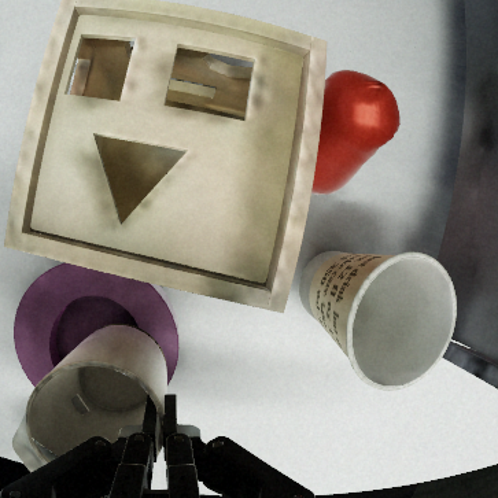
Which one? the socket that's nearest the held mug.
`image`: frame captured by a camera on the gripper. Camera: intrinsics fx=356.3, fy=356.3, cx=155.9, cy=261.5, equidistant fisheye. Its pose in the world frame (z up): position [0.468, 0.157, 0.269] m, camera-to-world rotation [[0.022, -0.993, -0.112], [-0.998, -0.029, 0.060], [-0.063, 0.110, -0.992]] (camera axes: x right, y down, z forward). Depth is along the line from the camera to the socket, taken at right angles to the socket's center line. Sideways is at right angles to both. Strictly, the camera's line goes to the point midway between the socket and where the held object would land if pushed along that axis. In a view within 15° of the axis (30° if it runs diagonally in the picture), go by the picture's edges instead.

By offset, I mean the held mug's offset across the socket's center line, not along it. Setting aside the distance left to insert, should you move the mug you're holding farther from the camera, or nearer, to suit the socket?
Nearer
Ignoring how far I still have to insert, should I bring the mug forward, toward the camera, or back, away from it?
I should bring it forward.
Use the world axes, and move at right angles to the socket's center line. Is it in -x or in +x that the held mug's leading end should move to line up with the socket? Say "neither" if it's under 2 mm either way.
+x
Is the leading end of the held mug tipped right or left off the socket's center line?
Right
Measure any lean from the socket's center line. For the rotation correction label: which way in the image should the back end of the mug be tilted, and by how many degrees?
Right, 3°
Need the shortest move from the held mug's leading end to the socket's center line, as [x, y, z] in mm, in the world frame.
[19.4, 23.0, 0.0]
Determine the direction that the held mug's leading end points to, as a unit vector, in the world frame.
[-0.10, 0.00, -1.00]
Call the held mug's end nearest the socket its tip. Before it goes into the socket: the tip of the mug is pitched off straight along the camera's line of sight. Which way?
Away from the lens
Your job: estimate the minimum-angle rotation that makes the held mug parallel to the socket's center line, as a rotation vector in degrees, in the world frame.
[0, -6, 0]
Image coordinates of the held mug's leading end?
[118, 371]
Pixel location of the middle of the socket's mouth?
[91, 345]
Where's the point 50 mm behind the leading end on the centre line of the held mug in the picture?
[106, 393]
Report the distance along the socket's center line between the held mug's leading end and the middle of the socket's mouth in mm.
Hard to tell from this far: probably 0 to 25 mm. A closer look would settle it.
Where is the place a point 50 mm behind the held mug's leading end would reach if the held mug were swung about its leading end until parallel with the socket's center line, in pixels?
[106, 399]
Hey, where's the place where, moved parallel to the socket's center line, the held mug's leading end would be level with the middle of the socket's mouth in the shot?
[119, 368]
